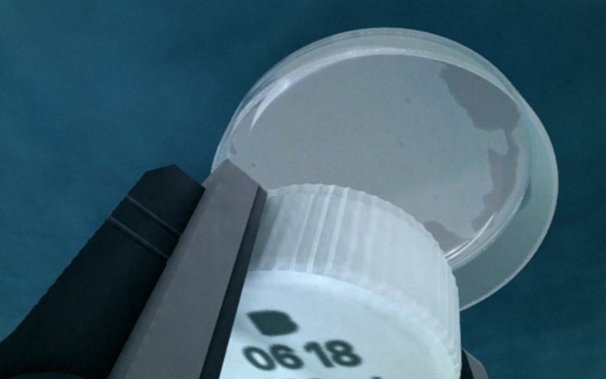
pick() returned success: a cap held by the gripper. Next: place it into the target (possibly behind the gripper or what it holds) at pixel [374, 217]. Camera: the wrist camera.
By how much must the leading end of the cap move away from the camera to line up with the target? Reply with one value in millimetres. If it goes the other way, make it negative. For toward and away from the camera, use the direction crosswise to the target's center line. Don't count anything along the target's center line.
-4.8
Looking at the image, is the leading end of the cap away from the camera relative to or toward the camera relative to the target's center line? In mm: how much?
Away, 4.8 mm
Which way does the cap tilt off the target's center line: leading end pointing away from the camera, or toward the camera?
Toward
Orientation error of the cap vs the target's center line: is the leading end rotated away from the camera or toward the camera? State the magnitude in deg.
Toward, 4 degrees
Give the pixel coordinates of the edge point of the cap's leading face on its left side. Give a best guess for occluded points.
(221, 261)
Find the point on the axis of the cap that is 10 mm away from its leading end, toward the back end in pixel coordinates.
(318, 323)
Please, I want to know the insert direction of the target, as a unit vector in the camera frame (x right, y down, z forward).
[0.09, -0.57, 0.82]
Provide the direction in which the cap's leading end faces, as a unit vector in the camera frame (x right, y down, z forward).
[0.22, -0.62, 0.75]
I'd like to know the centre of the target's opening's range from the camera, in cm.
8.1 cm
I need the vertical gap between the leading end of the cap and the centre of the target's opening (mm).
9.2 mm
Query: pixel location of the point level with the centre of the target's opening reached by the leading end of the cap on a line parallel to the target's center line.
(330, 238)
